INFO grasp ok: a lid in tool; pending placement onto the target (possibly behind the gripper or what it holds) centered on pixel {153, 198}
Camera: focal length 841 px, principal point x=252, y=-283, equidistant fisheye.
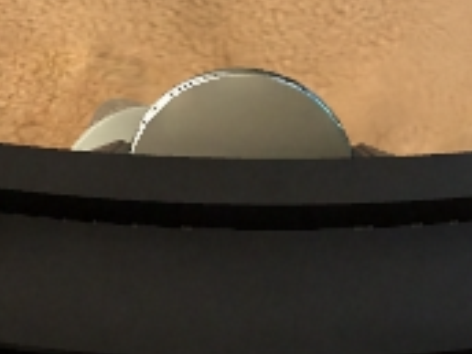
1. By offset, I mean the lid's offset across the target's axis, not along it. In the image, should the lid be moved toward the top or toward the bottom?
Bottom
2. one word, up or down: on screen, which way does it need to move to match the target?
down
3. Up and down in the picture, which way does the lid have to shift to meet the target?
Down
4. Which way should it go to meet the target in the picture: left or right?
Left
